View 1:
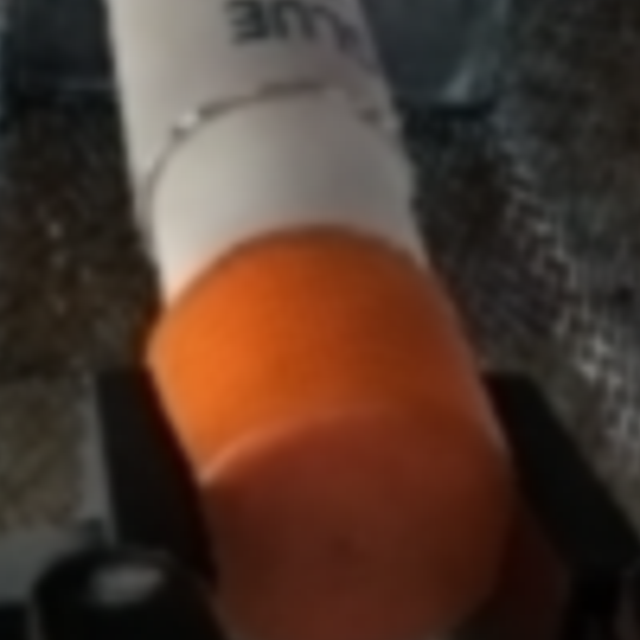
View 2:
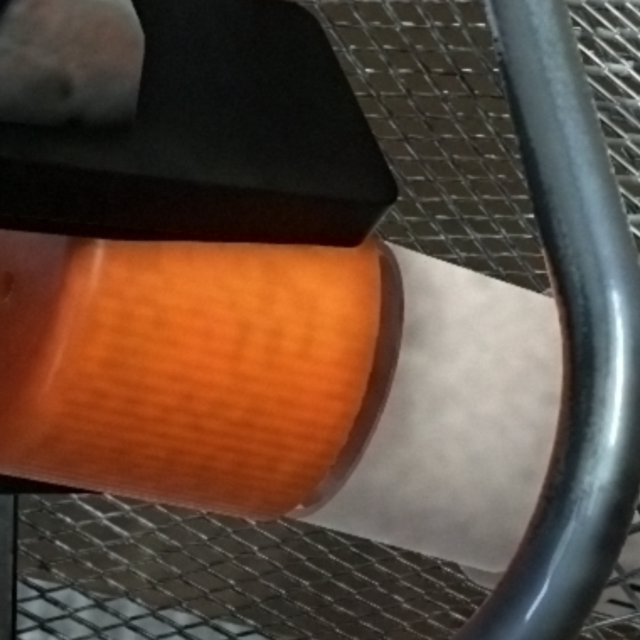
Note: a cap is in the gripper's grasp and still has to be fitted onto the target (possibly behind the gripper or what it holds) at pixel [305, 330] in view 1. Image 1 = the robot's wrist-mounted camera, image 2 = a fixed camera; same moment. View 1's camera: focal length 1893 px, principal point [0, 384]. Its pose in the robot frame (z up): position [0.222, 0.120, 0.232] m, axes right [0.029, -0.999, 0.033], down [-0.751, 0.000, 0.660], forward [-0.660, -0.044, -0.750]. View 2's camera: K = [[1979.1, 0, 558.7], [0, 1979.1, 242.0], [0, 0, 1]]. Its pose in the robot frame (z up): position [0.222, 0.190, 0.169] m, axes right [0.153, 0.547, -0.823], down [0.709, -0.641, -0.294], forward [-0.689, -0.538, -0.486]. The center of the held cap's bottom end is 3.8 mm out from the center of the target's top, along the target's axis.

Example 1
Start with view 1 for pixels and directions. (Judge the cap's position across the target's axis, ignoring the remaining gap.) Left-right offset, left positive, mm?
1 mm

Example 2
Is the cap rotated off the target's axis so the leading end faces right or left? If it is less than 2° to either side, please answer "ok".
ok

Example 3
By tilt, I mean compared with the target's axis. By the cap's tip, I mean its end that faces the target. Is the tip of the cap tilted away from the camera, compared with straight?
Yes

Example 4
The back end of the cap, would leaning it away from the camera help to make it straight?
Yes
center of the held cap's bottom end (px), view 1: [302, 364]
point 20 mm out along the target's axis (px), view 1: [342, 487]
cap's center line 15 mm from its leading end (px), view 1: [330, 469]
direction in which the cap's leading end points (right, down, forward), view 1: [-0.02, -0.58, 0.81]
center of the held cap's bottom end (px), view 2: [291, 350]
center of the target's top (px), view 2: [328, 375]
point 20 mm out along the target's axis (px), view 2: [100, 307]
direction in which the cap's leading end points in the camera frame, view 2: [0.80, 0.23, 0.56]
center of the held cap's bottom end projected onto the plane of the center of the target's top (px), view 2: [332, 363]
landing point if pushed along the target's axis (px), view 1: [295, 336]

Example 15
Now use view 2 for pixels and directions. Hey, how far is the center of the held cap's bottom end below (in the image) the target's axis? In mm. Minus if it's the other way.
-1

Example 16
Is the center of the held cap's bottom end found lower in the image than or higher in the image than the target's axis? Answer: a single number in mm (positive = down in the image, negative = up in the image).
-1
